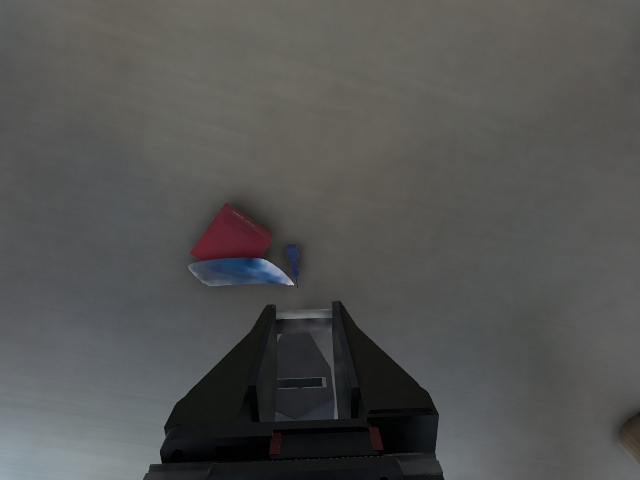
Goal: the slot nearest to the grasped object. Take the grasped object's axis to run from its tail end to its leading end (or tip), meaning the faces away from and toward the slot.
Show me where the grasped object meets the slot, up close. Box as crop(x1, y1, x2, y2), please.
crop(220, 290, 370, 440)
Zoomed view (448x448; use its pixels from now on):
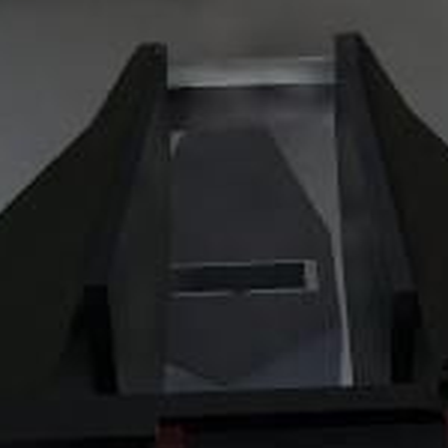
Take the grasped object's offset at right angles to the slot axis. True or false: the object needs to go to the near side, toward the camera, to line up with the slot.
False
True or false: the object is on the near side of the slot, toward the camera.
True
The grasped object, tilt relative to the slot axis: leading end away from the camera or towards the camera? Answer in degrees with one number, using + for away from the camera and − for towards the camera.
14
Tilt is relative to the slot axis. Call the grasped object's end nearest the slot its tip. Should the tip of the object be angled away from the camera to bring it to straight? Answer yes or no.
no
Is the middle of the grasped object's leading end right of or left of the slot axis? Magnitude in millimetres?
Right, 6 mm
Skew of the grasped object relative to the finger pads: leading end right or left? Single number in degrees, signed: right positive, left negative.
0
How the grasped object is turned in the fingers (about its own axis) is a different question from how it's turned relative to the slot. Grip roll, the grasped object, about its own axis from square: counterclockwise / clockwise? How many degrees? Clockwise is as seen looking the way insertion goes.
0 degrees
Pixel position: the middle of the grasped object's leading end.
(256, 115)
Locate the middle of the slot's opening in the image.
(226, 278)
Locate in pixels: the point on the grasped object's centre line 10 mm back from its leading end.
(255, 76)
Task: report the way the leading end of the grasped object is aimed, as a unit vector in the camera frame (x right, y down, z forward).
[-0.01, 0.82, 0.57]
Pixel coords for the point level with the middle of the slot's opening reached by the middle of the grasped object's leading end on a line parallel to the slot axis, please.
(257, 295)
